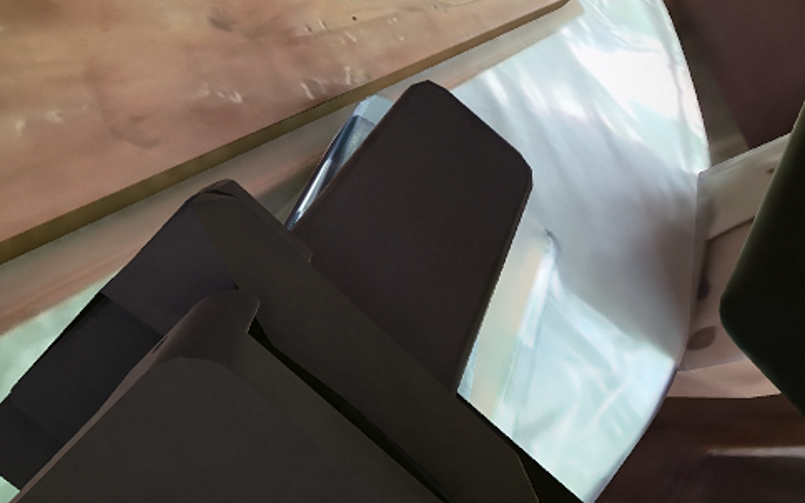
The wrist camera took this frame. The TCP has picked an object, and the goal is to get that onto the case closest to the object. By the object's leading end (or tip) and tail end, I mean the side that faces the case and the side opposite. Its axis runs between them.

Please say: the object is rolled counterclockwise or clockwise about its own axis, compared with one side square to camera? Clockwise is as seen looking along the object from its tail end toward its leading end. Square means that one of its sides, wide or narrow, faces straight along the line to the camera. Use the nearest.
counterclockwise

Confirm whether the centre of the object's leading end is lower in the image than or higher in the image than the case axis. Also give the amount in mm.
12 mm higher

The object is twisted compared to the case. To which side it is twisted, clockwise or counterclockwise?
Clockwise

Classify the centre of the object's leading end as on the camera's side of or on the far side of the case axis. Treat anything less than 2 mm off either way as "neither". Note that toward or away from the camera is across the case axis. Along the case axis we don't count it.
neither

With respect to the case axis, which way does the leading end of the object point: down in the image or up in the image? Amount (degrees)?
1 degree down

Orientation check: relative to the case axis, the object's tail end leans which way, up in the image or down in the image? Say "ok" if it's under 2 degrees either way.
ok
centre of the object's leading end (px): [407, 236]
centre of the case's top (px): [388, 280]
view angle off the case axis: 32 degrees
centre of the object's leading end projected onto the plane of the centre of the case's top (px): [375, 255]
